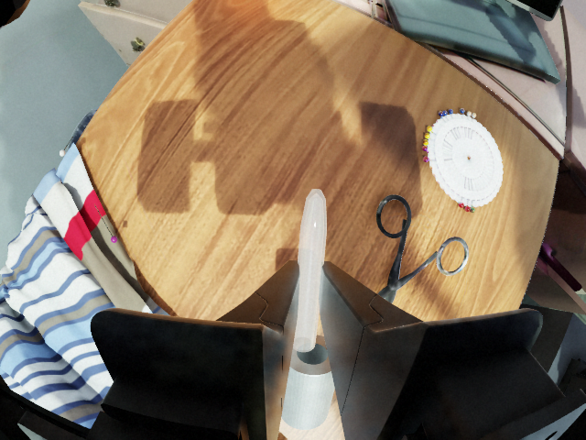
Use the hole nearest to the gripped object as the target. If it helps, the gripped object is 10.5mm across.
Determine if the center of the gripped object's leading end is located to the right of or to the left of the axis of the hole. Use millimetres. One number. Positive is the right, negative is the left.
-5
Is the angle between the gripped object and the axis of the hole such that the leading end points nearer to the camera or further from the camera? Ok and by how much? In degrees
0.4 degrees further
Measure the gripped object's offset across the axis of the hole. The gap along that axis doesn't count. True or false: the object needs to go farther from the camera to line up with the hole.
False
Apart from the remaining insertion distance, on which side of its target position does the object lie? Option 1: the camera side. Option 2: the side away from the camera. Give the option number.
2
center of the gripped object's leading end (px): (303, 343)
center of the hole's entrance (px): (312, 353)
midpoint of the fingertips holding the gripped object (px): (306, 273)
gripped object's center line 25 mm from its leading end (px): (307, 298)
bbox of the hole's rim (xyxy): [296, 342, 328, 364]
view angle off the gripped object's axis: 45.9 degrees
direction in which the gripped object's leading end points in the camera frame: [-0.05, 0.94, 0.34]
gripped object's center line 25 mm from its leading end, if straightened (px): (307, 298)
